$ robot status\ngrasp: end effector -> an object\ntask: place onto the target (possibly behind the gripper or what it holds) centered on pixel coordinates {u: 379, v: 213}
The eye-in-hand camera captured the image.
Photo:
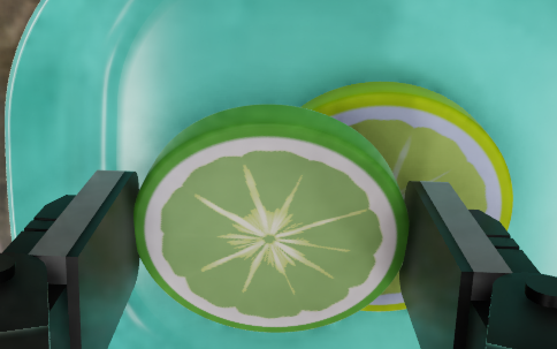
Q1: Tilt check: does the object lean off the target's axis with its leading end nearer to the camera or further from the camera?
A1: Nearer
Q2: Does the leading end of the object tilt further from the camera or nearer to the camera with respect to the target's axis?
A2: Nearer
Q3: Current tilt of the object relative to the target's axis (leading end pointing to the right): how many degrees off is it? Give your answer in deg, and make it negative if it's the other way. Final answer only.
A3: -1
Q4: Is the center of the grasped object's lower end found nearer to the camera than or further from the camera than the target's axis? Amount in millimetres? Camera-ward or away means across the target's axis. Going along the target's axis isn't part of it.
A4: Nearer, 4.5 mm
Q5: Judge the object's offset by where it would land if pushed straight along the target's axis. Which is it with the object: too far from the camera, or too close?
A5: Too close to the camera, 4.5 mm.
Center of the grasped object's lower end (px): (271, 210)
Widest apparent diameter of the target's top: 266 px
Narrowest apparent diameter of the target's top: 218 px
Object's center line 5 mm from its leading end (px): (270, 227)
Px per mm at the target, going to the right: 5.1
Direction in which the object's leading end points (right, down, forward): [0.06, -0.52, 0.85]
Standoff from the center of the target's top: 5.1 mm
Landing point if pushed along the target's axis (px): (272, 195)
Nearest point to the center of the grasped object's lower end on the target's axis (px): (381, 228)
